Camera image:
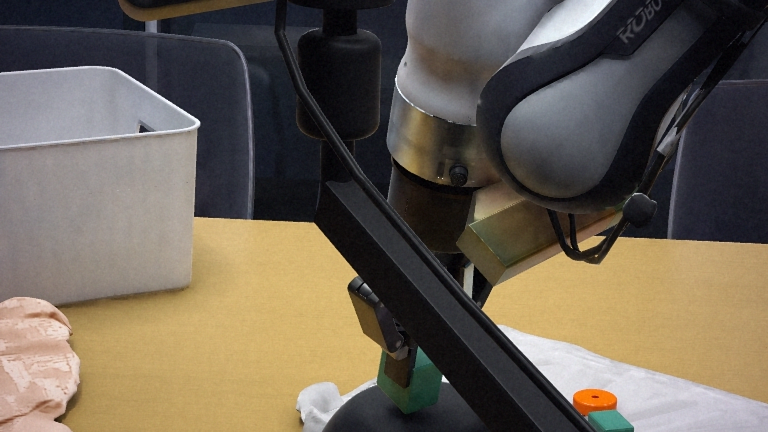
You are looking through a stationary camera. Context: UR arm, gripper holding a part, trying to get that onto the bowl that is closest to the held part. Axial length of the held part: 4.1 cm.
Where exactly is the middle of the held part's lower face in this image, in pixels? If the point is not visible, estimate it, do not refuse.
x=406, y=394

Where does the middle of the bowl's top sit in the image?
x=422, y=403

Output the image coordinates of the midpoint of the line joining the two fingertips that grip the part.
x=414, y=371

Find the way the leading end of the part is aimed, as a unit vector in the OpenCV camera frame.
[-0.14, 0.81, 0.57]

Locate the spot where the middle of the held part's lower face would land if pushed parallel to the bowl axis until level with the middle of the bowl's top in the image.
x=405, y=410

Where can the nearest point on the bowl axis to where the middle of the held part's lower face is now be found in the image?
x=423, y=386

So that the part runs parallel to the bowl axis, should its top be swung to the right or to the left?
Left

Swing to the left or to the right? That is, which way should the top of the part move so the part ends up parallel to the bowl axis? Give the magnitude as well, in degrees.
7° left

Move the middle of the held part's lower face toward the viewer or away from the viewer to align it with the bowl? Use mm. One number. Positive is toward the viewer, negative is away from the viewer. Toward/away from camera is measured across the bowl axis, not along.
-14.3

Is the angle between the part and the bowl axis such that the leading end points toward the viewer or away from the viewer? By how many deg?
18° away

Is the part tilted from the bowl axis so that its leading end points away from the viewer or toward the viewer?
Away
